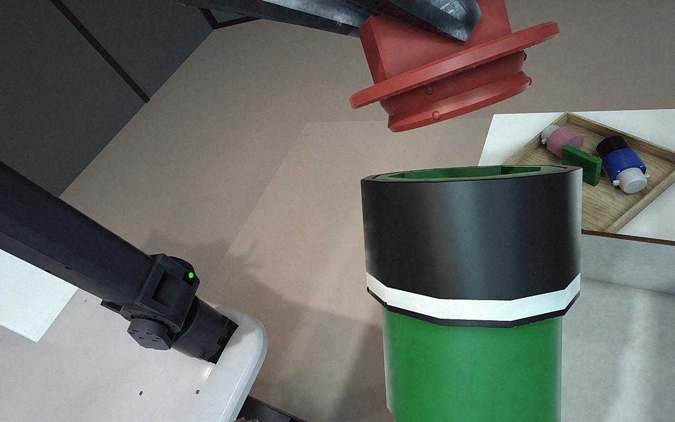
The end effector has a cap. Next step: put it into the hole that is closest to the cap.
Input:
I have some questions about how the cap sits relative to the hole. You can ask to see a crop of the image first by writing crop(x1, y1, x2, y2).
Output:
crop(320, 0, 640, 320)
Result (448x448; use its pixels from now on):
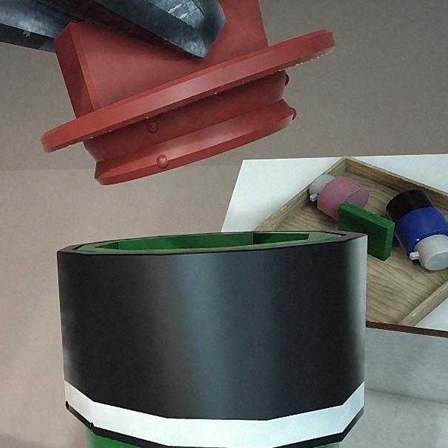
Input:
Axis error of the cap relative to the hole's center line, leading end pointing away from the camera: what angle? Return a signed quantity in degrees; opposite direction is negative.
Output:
10
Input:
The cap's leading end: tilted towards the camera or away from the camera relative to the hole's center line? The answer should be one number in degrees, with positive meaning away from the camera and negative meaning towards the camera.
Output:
10
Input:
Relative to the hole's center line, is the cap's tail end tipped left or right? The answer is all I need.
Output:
Left
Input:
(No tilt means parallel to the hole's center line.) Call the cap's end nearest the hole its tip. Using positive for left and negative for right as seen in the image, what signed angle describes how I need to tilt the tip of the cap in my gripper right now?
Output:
13°
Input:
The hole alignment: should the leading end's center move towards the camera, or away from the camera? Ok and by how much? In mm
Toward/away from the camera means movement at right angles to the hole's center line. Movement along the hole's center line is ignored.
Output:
Unclear from this view: probably between 10 mm towards and 5 mm away. A closer look or another angle would help.
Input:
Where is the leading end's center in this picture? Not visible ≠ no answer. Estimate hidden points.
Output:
(190, 154)
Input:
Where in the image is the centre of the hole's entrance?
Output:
(199, 240)
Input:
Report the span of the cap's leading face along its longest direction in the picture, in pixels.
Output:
210 px
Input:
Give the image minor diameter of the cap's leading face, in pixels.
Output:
16 px
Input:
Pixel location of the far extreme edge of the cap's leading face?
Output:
(187, 148)
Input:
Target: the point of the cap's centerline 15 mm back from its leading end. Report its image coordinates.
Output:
(171, 83)
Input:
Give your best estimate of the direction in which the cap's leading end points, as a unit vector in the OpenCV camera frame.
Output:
[0.33, 0.92, 0.22]
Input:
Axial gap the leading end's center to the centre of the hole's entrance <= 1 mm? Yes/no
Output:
No
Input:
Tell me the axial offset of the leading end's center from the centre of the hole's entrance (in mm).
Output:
18 mm
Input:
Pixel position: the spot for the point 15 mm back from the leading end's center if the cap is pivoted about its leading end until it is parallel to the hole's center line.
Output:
(188, 80)
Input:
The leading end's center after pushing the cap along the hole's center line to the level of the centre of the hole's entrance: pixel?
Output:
(192, 241)
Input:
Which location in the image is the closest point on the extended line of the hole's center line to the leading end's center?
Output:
(197, 154)
